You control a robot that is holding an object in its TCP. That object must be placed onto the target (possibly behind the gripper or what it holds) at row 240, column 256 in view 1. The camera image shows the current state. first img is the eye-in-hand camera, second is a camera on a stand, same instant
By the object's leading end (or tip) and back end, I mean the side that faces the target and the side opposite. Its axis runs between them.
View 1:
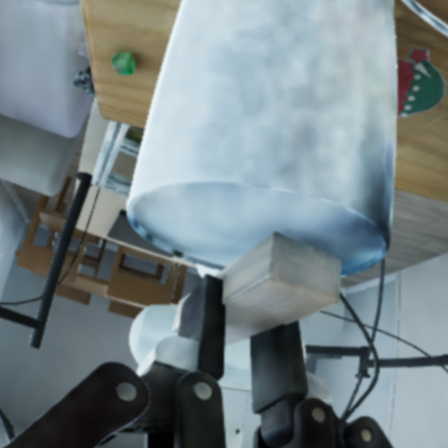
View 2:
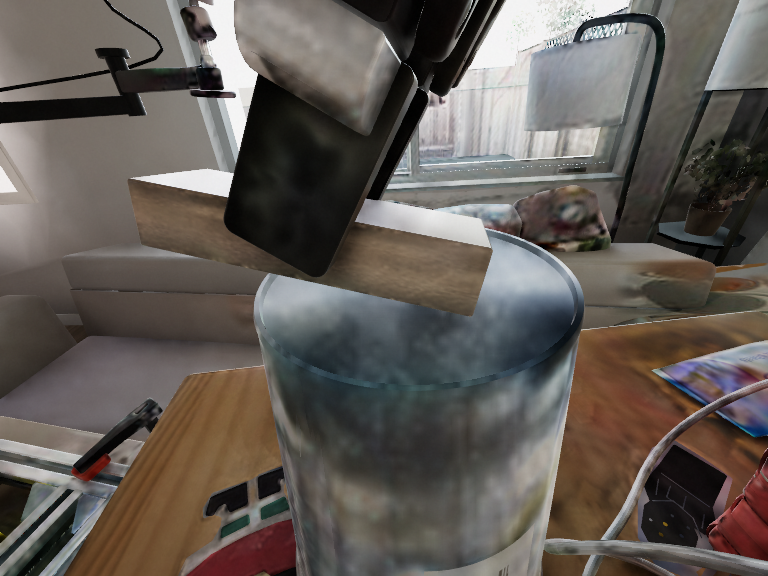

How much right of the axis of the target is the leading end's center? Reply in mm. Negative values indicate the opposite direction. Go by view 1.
-1.1
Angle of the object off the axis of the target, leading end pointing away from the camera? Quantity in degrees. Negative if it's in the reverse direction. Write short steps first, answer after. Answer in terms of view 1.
If it were straight, the object would be seen about 78° from end-on
It's seen about 65° from end-on
Its back end leans 78 - 65 = 13° towards the camera, so its leading end points away from the camera
Final answer: 13
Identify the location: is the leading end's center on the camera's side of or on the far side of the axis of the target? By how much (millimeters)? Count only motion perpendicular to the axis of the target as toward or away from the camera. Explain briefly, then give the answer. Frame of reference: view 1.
View 1: leading end at (245, 285), target at (256, 240)
View 2: leading end at (317, 260), target at (411, 278)
Let g be the gap along the axis, d the offset away from view 1's camera, and s the offset to the right in view 1
s ≈ -1.1 mm
In view 1 it looks 16.9 mm out along the axis: 0.94 g + 0.33 d = 16.9
In view 2 it looks -23.0 mm across the axis (right is positive): -0.95 d + 0.32 s = -23.0
Solving: g = 9.6 mm, d = 23.8 mm
Final answer: far side, 23.8 mm
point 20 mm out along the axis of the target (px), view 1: (246, 302)
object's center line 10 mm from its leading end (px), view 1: (241, 310)
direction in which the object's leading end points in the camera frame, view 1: [0.16, -0.71, 0.68]
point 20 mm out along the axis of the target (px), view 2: (409, 206)
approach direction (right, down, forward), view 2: [0.07, 0.86, 0.51]
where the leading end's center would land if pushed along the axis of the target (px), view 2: (323, 293)
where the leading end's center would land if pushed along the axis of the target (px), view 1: (249, 260)
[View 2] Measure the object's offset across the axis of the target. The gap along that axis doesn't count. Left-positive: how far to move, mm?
-23.7 mm
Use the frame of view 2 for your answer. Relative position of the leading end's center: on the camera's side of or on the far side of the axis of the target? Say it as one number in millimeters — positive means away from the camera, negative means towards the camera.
-2.9
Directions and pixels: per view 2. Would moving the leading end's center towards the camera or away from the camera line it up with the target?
away
